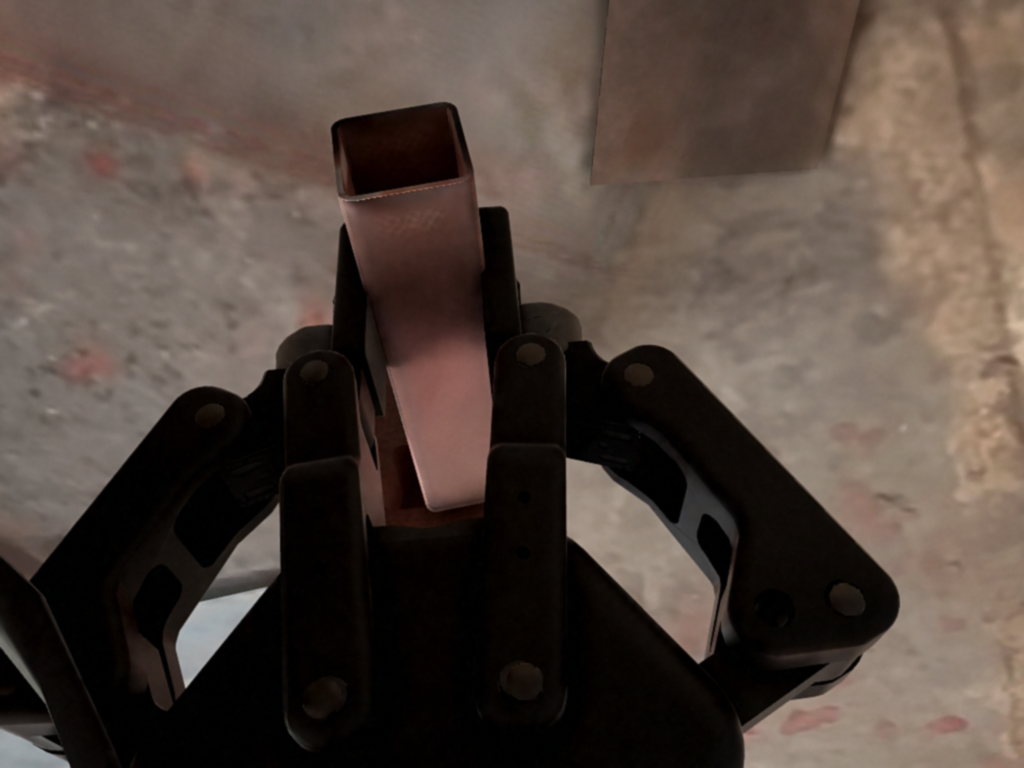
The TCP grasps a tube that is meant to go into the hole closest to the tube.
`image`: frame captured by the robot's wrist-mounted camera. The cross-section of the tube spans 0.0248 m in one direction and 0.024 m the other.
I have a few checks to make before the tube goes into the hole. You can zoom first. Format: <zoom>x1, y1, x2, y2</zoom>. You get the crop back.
<zoom>240, 120, 720, 600</zoom>
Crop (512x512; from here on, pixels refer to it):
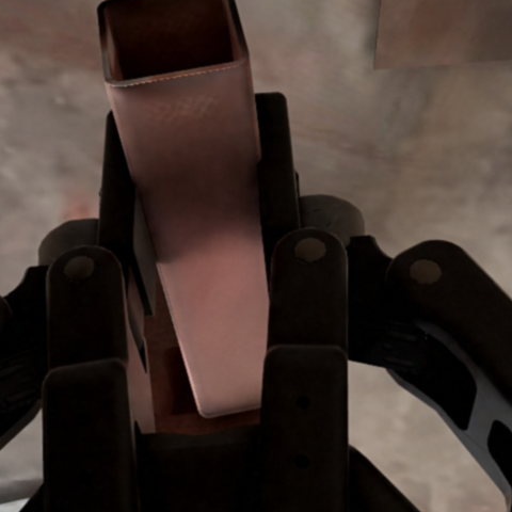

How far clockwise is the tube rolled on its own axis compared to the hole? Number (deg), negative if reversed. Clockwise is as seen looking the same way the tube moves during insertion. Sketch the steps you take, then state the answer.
Across its leading end, its midline runs from [193, 379] to [283, 362]
Matched to the hole, that would run from [193, 373] to [283, 368]
So it's rolled about 10° counterclockwise
Answer: -10

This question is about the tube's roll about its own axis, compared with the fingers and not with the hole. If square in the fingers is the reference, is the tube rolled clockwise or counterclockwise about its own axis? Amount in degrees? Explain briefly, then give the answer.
Across its leading end, its midline runs from [193, 379] to [283, 362]
Square in the fingers, that would run from [193, 375] to [283, 366]
So it's rolled about 7° counterclockwise
Answer: 7 deg counterclockwise

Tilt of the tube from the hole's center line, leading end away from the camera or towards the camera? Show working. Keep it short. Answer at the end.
If it were straight, the tube would be seen about 49° from end-on
It's seen about 33° from end-on
Its rear end leans 49 - 33 = 16° towards the camera, so its leading end points away from the camera
Answer: Away

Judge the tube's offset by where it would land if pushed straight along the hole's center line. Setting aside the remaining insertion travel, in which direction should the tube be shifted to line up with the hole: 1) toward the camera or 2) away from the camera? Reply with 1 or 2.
2

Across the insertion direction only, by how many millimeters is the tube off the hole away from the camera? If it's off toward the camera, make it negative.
-6.0 mm

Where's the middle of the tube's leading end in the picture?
[238, 370]

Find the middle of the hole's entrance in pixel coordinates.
[206, 376]

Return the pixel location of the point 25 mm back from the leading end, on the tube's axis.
[227, 315]

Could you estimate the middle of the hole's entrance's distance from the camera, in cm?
24.3 cm

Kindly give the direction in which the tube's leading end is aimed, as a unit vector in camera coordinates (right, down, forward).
[0.06, 0.61, 0.79]

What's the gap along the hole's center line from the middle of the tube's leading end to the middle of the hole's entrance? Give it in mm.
4.8 mm

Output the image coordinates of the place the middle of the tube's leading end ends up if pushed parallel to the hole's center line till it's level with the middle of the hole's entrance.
[241, 384]

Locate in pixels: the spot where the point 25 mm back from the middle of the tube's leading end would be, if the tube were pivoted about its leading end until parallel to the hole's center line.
[224, 295]
